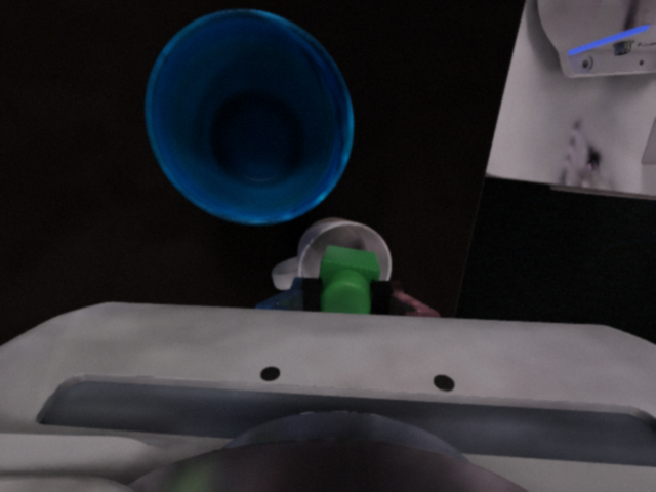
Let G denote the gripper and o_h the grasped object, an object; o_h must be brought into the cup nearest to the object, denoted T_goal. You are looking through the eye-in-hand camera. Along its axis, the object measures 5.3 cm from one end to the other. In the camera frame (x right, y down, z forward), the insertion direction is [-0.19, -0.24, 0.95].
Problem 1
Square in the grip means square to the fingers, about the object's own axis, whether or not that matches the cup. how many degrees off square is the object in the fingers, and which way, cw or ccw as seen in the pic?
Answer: 7° cw
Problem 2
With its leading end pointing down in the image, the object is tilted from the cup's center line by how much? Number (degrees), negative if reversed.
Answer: 1
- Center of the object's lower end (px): (347, 272)
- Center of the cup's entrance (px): (345, 270)
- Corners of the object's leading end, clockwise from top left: (327, 244), (377, 252), (367, 299), (320, 290)
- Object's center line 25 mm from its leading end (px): (346, 285)
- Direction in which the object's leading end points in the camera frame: [0.09, -0.23, 0.97]
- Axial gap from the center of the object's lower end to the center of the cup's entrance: 5.2 mm
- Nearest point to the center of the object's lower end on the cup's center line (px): (347, 272)
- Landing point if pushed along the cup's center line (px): (345, 269)
